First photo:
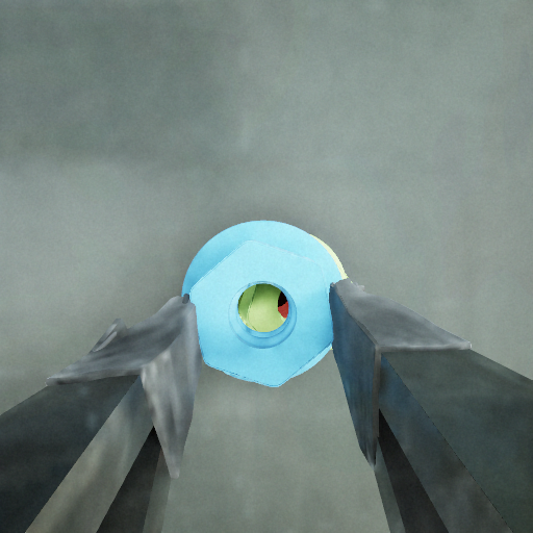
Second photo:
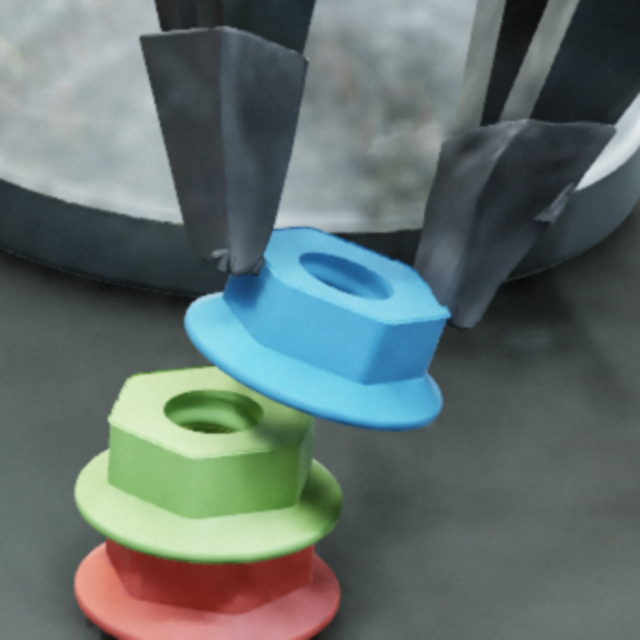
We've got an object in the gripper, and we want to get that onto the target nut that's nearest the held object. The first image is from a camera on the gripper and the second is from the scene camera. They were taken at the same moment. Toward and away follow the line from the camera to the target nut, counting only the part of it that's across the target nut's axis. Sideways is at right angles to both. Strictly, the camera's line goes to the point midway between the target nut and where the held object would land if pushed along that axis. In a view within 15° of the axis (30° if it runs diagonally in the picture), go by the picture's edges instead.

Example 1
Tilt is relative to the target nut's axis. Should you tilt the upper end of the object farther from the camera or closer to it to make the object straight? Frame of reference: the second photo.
closer
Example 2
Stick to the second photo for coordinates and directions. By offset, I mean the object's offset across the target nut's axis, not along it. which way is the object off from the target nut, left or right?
right
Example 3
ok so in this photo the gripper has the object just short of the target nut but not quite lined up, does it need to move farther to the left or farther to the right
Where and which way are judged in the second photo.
farther to the left
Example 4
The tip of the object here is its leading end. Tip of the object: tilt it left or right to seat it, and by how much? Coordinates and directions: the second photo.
Right by 17°
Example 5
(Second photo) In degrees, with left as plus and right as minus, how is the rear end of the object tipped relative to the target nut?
-17°
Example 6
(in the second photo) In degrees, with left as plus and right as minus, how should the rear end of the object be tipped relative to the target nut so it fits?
+17°
